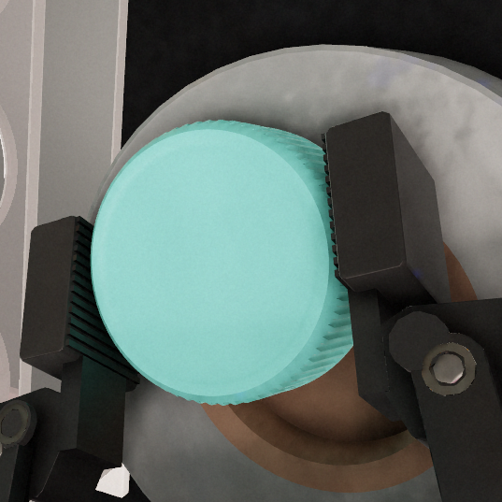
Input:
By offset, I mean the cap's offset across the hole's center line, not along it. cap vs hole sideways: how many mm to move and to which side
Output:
7.8 mm, right
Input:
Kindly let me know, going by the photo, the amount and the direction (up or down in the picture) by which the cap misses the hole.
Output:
Up, 11.2 mm
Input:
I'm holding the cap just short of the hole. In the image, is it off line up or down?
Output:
up
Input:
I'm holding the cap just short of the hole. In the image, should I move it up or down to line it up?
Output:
down
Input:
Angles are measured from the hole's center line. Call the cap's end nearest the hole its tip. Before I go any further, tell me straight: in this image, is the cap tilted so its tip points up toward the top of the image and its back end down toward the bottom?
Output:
No
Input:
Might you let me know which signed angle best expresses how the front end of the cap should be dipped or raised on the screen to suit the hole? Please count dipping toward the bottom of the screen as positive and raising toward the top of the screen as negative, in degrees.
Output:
-10°
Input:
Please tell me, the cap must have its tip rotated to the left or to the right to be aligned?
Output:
To the left.
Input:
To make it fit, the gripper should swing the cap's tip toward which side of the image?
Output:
Left
